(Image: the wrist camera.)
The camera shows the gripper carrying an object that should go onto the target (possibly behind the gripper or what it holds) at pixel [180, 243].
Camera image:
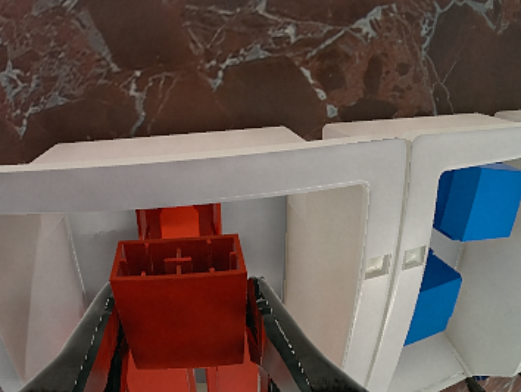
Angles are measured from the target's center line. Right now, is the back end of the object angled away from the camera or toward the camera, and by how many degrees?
Away from the camera, 10 degrees
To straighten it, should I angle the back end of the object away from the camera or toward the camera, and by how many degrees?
Toward the camera, 10 degrees
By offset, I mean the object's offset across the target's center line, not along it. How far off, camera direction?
2.7 mm too close to the camera.
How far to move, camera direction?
2.7 mm away from the camera.
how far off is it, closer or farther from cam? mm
closer, 2.7 mm
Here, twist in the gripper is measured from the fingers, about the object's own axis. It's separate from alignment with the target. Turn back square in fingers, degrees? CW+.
+2°
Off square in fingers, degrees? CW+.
-2°
